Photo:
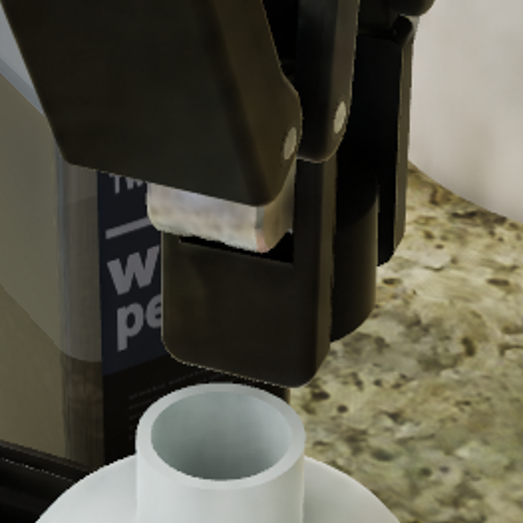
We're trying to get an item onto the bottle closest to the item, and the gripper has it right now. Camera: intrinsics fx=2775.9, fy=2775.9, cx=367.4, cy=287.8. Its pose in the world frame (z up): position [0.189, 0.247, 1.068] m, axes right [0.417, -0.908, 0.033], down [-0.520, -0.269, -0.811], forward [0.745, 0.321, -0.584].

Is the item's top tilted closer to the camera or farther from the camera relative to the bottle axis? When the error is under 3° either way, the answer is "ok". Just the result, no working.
ok
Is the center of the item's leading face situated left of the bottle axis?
No
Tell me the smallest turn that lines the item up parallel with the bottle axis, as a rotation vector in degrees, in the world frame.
[1, -1, 0]
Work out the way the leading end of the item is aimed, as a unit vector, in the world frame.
[-0.01, -0.02, -1.00]
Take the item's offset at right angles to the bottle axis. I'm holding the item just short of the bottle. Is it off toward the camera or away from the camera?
It's off away from the camera.
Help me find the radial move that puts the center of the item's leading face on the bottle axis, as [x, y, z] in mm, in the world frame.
[-10.0, 3.8, 0.0]
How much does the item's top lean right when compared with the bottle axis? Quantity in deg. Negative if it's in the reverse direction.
-1
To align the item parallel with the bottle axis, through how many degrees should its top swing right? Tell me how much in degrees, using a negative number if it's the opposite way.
1
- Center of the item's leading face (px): (277, 296)
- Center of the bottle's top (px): (221, 434)
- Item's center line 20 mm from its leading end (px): (278, 176)
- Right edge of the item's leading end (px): (376, 296)
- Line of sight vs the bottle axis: 51°
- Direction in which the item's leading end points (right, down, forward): [-0.02, 0.82, 0.57]
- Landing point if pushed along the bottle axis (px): (275, 403)
